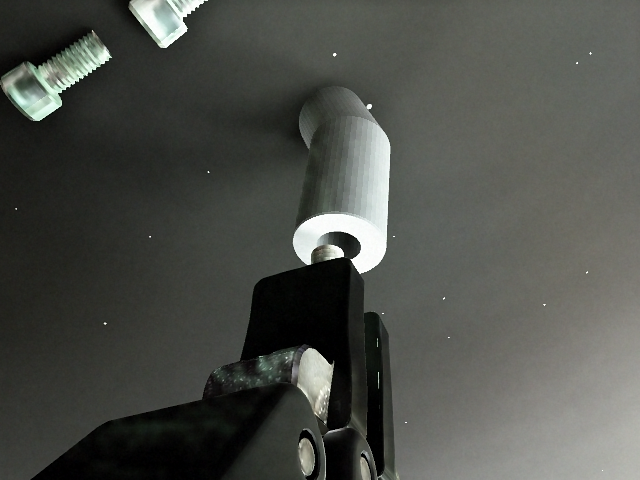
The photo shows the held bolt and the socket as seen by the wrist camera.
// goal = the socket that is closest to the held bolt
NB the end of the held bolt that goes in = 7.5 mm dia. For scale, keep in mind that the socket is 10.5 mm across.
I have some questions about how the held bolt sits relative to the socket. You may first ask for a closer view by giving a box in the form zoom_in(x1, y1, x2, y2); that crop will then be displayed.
zoom_in(280, 170, 390, 280)
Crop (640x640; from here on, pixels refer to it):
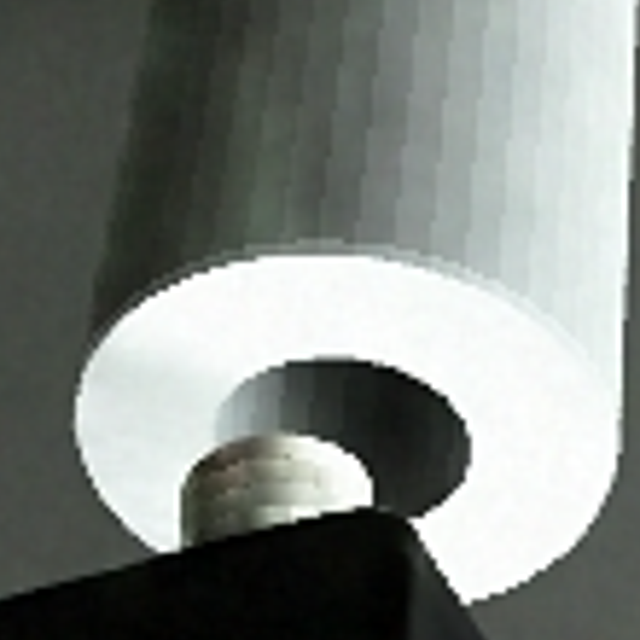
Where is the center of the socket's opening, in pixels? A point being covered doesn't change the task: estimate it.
(342, 445)
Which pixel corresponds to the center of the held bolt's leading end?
(276, 500)
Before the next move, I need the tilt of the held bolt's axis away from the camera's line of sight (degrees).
48 degrees
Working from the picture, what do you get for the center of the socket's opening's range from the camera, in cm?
13.6 cm
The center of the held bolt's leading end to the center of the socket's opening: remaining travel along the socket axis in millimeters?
5 mm
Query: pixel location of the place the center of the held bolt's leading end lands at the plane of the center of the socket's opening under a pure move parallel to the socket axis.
(288, 406)
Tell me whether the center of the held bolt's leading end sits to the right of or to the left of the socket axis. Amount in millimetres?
Left, 2 mm
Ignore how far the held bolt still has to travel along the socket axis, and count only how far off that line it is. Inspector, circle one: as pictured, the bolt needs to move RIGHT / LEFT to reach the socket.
Right
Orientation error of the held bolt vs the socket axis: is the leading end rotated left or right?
Left
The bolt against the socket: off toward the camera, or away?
toward the camera
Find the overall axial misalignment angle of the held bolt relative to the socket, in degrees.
7 degrees
